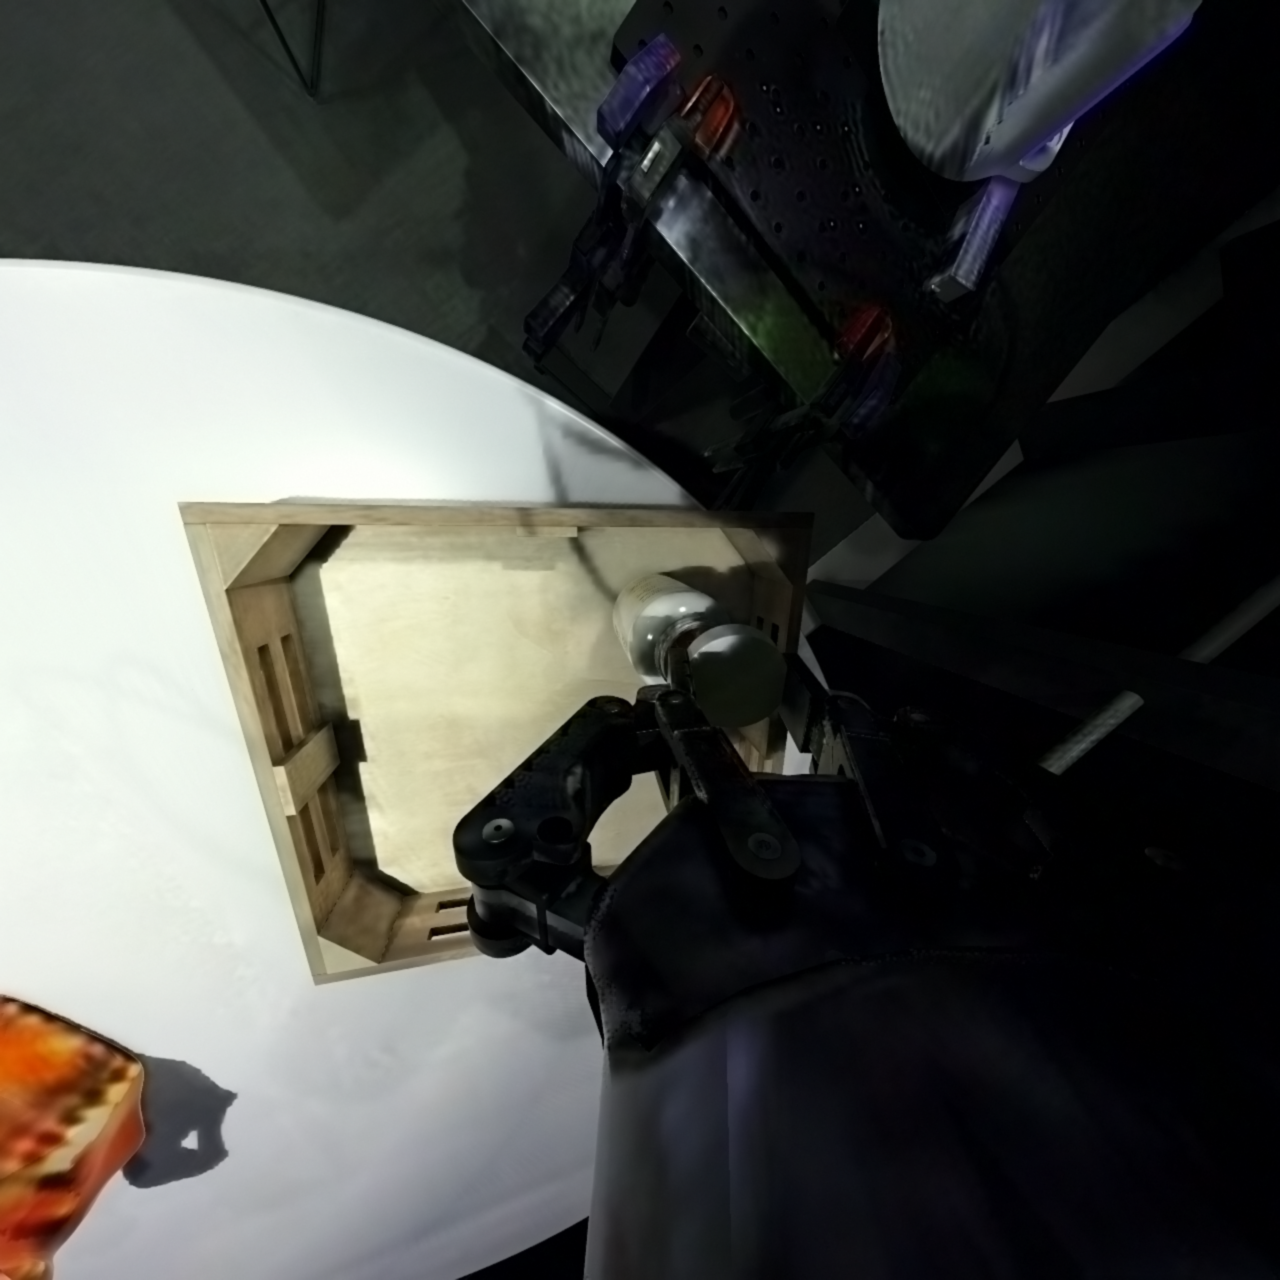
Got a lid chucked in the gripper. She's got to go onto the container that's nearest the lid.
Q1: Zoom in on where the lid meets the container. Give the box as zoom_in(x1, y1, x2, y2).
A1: zoom_in(630, 560, 810, 740)
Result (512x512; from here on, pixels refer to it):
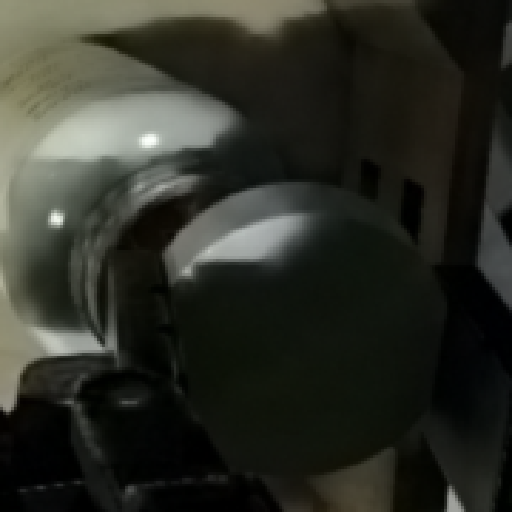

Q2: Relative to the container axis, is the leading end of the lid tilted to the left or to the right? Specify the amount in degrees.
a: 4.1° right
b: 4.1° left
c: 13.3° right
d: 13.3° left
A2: c

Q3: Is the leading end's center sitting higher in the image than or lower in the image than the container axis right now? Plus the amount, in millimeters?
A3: 4.8 mm higher

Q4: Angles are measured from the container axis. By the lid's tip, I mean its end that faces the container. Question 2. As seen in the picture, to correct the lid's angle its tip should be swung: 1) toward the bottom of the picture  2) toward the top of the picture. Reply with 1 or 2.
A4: 1

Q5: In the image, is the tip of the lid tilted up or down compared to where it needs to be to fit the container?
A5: up

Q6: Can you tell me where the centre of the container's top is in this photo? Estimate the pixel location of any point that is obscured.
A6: (196, 285)

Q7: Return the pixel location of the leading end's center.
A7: (286, 314)

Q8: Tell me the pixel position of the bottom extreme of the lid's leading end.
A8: (275, 437)

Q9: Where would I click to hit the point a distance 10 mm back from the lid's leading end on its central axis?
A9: (299, 348)

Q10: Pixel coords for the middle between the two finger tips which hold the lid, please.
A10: (283, 321)

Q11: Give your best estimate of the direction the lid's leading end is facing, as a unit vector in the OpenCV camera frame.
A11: [0.03, -0.37, 0.93]

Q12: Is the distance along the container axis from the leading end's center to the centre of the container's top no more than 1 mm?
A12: no

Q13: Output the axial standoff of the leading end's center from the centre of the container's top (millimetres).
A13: 27.2

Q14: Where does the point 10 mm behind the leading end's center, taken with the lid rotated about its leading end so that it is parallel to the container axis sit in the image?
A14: (316, 341)

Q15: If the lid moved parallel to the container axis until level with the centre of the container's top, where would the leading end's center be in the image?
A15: (218, 256)

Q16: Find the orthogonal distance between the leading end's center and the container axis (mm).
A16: 5.9
